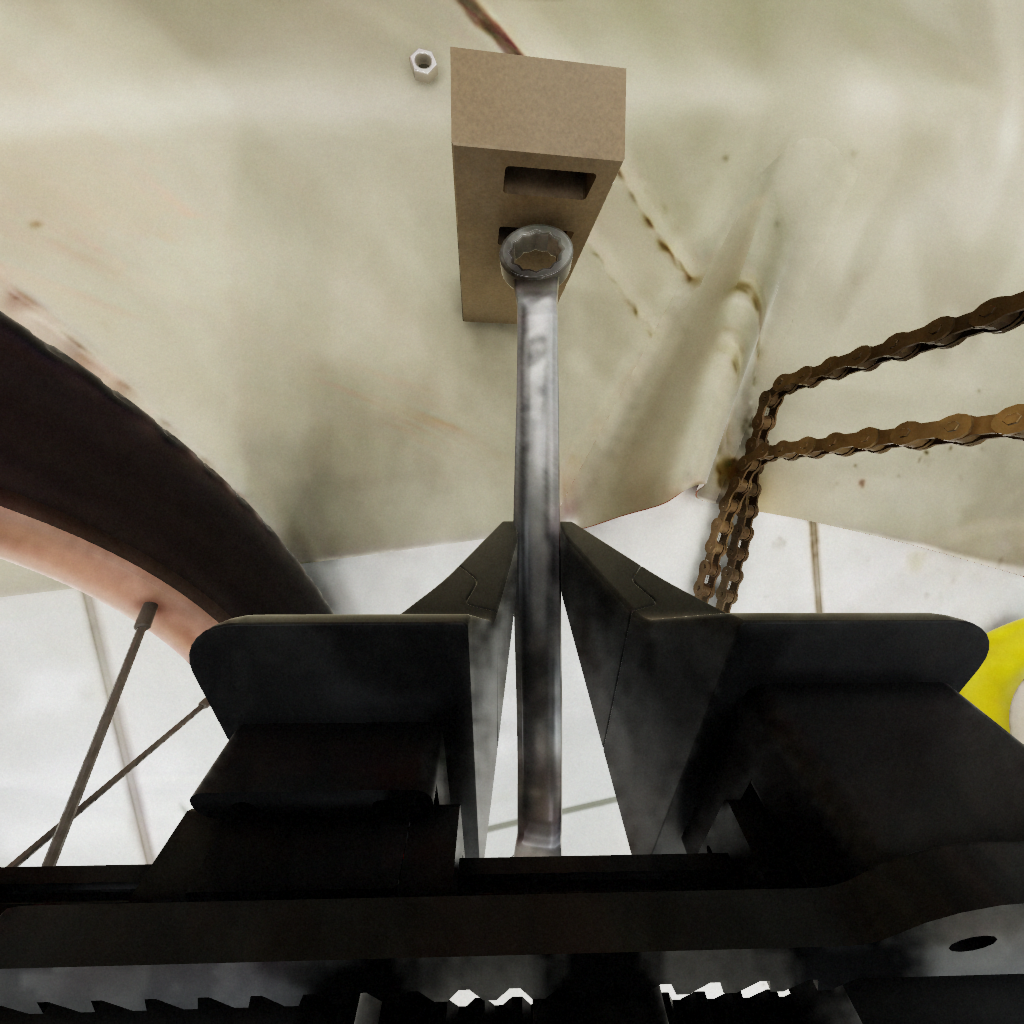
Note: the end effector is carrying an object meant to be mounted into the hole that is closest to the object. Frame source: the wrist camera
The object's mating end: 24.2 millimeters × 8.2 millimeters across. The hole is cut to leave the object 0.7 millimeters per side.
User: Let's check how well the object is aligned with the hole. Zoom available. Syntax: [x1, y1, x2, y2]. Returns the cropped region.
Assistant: [340, 160, 670, 490]
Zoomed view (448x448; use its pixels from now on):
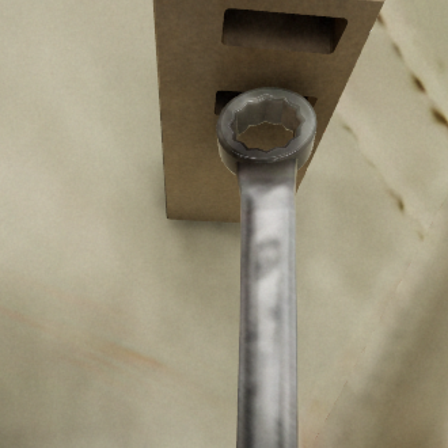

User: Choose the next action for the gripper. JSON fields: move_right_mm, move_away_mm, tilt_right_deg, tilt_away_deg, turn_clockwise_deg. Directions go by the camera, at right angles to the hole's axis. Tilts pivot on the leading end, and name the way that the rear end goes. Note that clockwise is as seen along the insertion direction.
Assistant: {"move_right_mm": -0.2, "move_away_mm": 4.3, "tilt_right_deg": 0, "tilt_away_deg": 8, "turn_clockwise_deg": 11}

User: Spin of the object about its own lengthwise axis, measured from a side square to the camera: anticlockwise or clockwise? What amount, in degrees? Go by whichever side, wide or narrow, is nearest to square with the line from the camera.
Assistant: 1.1 degrees anticlockwise
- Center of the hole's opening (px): [264, 106]
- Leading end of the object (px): [265, 98]
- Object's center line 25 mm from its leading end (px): [265, 194]
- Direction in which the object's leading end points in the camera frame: [0.00, -1.00, 0.08]
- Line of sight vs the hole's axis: 57.1 degrees
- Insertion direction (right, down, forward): [0.00, -1.00, -0.07]

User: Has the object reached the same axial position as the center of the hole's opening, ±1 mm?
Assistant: Yes
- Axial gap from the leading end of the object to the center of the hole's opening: 0.9 mm
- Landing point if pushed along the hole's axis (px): [265, 94]
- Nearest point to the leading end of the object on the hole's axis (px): [264, 110]
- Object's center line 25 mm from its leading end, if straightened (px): [265, 203]
